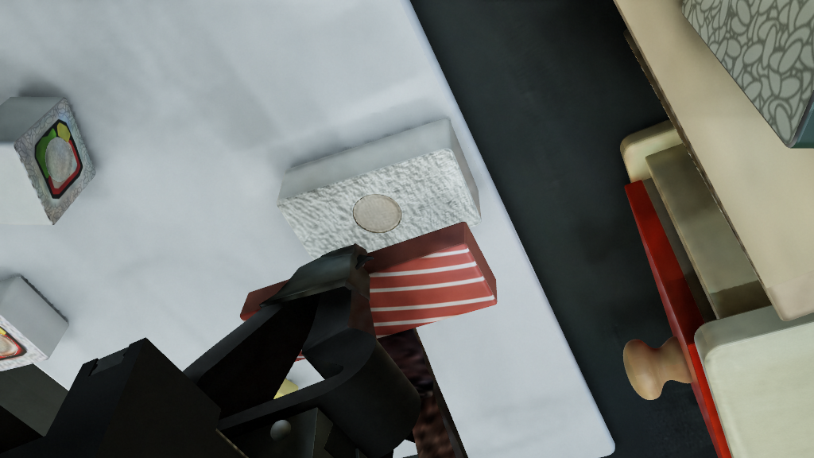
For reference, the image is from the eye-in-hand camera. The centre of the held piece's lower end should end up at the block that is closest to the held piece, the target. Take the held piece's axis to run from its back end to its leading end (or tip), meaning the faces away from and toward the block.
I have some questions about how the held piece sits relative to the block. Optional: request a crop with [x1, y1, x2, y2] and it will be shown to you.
[170, 38, 590, 458]
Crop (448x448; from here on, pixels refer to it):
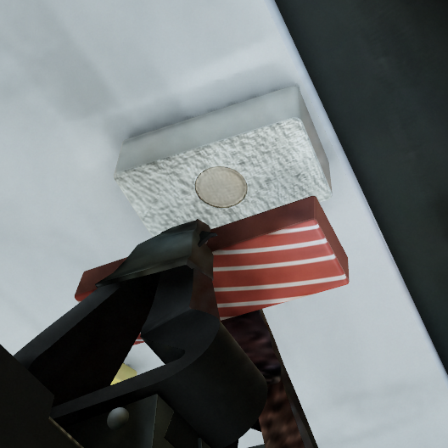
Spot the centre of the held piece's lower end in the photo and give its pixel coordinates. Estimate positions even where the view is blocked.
(211, 264)
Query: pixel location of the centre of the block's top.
(223, 187)
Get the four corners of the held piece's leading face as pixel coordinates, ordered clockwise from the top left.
(81, 270), (315, 192), (349, 258), (126, 323)
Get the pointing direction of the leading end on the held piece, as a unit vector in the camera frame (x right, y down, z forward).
[0.06, -0.62, 0.78]
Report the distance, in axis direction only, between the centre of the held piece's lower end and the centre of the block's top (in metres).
0.0497 m
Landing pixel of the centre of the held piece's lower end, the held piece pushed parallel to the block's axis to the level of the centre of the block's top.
(224, 164)
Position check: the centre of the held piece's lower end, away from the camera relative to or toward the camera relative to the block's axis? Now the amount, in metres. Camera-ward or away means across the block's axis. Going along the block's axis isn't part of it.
Toward, 0.0101 m
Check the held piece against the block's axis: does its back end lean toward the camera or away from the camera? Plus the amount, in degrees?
Toward, 0.7 deg
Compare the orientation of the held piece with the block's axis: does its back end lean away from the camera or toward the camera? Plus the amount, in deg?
Toward, 0.7 deg
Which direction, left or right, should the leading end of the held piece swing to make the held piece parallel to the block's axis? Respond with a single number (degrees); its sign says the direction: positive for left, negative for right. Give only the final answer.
1.4
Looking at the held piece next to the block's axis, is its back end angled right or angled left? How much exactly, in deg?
Left, 1.4 deg
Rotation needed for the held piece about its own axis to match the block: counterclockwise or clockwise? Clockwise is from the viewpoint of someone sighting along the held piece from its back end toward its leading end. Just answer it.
Clockwise
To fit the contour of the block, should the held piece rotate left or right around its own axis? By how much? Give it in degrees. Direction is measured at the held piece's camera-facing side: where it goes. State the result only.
Right, 3.7 deg
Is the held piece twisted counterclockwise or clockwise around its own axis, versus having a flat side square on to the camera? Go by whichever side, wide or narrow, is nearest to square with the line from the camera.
Counterclockwise
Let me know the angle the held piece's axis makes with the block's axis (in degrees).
1.5 deg
